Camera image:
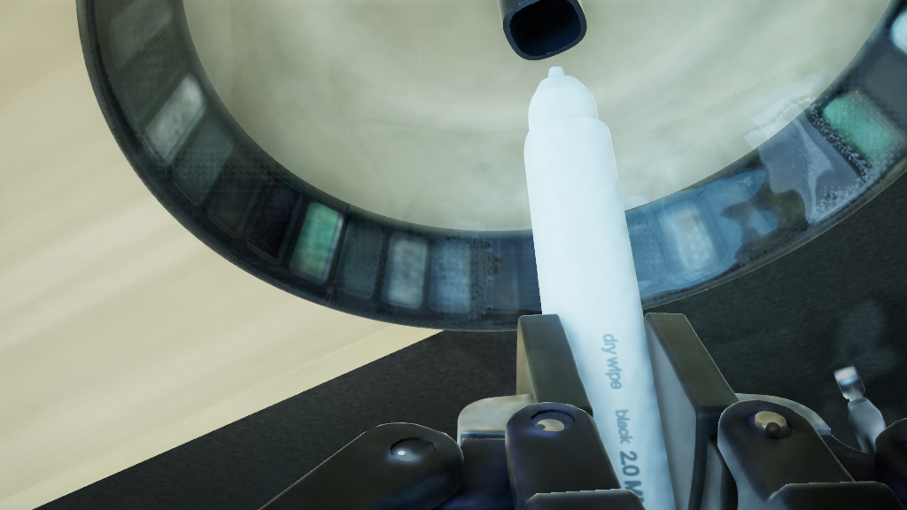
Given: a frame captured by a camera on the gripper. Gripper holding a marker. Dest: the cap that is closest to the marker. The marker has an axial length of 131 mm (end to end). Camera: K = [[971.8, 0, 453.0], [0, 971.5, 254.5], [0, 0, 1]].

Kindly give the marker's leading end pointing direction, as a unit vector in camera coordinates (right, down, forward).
[-0.03, -0.78, 0.62]
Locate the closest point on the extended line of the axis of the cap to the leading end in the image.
(549, 42)
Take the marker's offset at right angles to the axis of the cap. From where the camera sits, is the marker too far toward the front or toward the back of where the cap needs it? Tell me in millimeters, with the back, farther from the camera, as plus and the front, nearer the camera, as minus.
+8 mm
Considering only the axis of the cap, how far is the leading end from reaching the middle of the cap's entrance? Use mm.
5 mm
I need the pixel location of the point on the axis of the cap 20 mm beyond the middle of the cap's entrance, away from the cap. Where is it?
(561, 88)
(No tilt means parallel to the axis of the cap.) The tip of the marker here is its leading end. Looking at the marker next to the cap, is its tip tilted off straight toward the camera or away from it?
Its tip is tilted off away from the camera.
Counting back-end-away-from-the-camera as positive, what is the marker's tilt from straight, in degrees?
-2 degrees
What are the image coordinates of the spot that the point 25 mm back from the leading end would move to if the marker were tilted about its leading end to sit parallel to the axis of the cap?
(576, 149)
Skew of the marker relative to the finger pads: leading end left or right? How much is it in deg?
0 deg
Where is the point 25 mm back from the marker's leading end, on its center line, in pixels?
(567, 148)
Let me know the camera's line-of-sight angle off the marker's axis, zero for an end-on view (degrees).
41
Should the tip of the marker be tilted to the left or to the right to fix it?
The tip should be tilted to the left.
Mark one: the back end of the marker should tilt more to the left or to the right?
right
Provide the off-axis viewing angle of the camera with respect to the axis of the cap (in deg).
41
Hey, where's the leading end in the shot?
(555, 69)
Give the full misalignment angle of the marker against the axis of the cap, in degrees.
5
